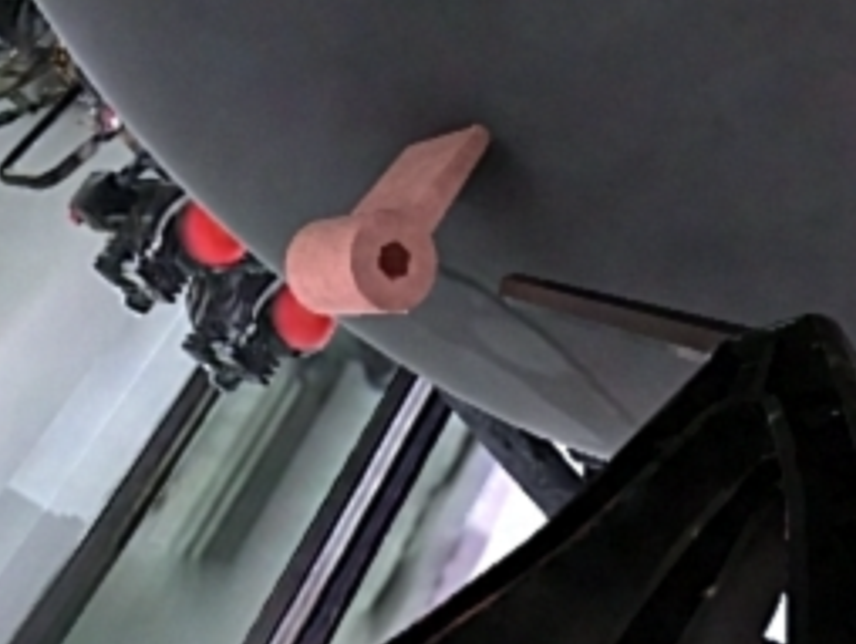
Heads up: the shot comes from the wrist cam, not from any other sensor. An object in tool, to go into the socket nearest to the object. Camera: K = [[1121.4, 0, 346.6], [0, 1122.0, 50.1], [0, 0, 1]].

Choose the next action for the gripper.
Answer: Swing the object's rear end 7 degrees toward the top of the picture and 14 degrees further from the camera, pivoting on its leading end. Move the object 5.9 mm toward the top of the picture and 22.1 mm nearer to the camera. Then slide it straight in.
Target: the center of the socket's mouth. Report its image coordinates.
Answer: (394,260)
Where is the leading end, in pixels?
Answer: (512,288)
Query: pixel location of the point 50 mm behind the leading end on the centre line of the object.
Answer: (673,332)
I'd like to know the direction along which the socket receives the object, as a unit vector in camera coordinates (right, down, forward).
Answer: [-0.49, 0.21, 0.85]
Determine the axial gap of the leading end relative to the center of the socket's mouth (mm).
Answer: 1.7 mm
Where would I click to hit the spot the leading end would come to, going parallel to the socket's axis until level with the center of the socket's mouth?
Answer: (506,288)
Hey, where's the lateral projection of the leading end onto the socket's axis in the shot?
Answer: (399,259)
